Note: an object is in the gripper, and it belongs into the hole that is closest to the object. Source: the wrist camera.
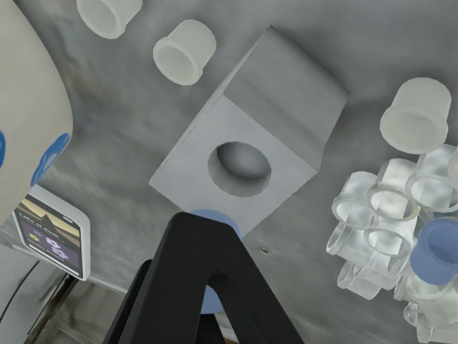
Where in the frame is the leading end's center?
x=209, y=233
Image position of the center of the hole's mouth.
x=239, y=170
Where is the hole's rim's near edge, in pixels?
x=250, y=144
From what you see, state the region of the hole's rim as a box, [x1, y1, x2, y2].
[207, 141, 271, 197]
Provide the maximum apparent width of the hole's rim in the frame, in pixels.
66
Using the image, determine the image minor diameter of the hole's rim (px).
53
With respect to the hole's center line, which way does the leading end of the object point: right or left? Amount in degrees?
6° left
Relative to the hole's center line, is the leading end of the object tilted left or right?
Left
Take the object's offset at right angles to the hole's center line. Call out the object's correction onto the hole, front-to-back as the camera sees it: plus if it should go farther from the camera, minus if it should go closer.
+4 mm
